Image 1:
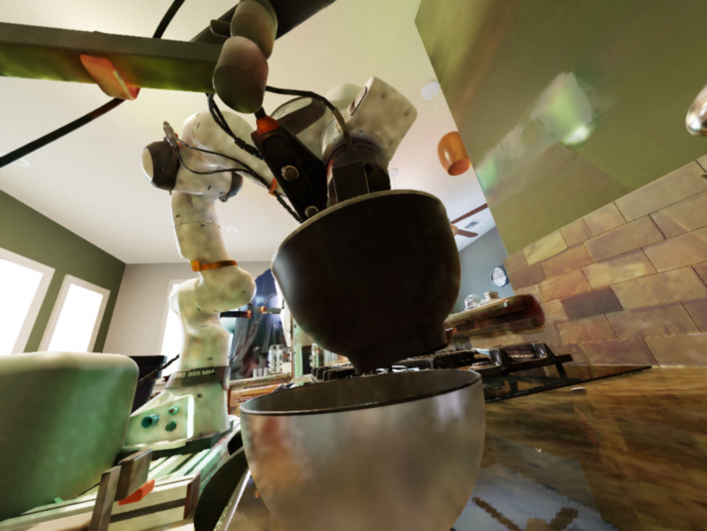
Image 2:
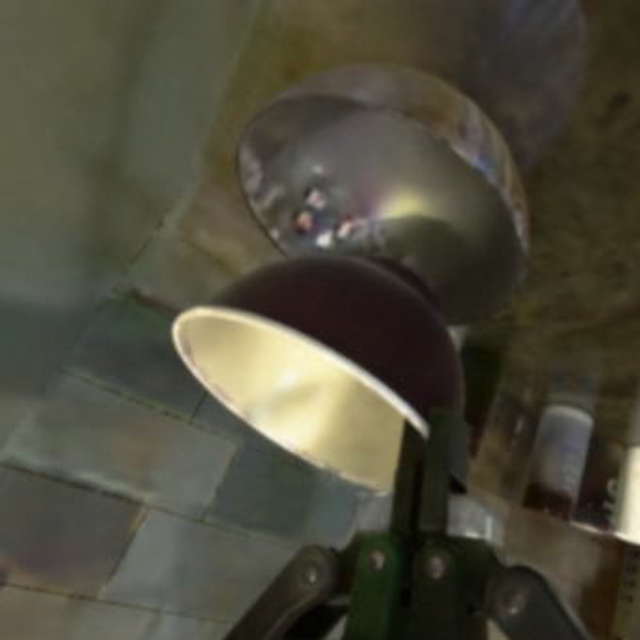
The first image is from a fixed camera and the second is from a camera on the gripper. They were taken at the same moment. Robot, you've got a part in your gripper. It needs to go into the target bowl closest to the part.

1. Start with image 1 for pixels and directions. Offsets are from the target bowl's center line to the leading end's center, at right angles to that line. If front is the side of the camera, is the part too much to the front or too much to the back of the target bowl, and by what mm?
Too much to the front, 6.2 mm.
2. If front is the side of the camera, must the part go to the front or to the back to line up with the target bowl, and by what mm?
To the back, 6.2 mm.
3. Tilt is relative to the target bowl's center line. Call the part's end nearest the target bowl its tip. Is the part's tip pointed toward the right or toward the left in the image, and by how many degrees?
Toward the right, 12°
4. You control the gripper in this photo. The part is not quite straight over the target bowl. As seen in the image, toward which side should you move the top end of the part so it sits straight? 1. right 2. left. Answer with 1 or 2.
1
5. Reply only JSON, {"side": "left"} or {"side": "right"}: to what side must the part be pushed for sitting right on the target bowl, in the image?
{"side": "left"}
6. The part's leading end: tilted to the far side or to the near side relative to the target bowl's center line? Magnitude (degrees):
0°
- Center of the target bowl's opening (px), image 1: (360, 384)
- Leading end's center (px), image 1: (401, 358)
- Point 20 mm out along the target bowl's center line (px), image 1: (356, 346)
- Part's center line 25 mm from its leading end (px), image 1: (385, 314)
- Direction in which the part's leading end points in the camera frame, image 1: [0.31, 0.87, -0.38]
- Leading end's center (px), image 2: (390, 301)
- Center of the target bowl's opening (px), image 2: (379, 244)
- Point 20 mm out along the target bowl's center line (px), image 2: (360, 282)
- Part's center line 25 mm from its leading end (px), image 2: (363, 341)
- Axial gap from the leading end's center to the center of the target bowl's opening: 10.9 mm
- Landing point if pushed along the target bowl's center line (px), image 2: (398, 282)
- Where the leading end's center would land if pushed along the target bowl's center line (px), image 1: (405, 380)
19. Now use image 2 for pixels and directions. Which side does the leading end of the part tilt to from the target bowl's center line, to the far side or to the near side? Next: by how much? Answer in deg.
8° to the far side
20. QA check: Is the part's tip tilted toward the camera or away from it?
The tip is tilted 8° away from the camera.
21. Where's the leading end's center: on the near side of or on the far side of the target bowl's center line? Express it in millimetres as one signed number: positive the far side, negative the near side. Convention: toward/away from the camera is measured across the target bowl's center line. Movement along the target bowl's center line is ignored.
+20.7
